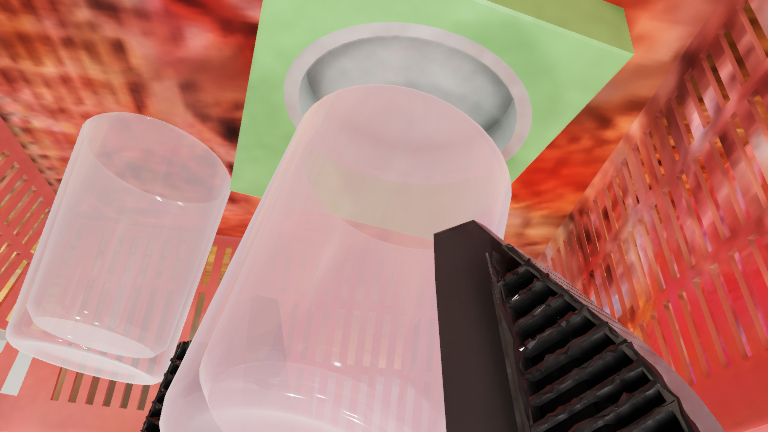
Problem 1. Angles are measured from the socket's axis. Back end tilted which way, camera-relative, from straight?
Toward the camera.
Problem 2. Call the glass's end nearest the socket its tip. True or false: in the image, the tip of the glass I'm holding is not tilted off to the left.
True
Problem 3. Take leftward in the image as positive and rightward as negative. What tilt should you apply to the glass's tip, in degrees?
8°
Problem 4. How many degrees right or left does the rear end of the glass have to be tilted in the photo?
8° right.
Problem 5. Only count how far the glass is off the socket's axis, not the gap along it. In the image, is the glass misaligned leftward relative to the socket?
Yes
